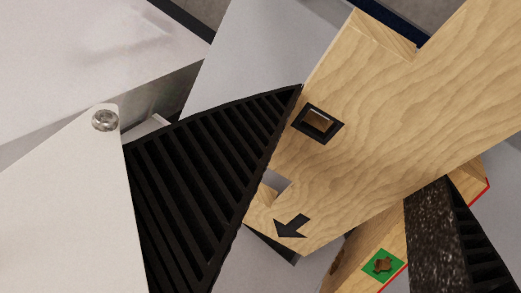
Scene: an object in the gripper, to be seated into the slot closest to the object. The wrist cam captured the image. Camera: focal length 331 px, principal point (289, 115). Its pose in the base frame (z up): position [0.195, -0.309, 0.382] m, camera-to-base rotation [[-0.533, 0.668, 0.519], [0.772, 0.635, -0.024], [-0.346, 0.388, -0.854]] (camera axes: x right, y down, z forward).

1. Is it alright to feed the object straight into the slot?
Not yet. Tilt the object's rear end 7° left and 13° down in the image, pivoting on its leading end. Roll it 11° clockwise, as seen from its rear end. Then slide it straight in.
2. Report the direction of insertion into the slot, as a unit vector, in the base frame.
[0.86, 0.00, -0.51]
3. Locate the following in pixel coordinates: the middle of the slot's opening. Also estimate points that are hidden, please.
(263, 227)
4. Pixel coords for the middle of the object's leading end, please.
(266, 225)
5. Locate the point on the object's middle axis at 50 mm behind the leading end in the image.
(292, 201)
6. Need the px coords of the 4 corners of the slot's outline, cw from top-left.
(234, 189), (305, 249), (294, 266), (221, 205)
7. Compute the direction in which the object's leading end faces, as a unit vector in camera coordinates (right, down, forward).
[-0.39, 0.56, 0.73]
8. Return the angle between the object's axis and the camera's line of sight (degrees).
27°
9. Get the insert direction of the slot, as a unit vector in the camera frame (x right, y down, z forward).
[-0.28, 0.38, 0.88]
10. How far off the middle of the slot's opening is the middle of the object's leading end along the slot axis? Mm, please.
Hard to tell when looking along the axis: about 0 to 27 mm. A look from the side would settle it.
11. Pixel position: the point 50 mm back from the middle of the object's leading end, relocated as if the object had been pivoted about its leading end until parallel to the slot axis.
(284, 218)
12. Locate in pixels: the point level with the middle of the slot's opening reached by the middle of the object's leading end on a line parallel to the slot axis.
(263, 227)
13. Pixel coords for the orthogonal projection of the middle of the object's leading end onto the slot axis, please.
(266, 226)
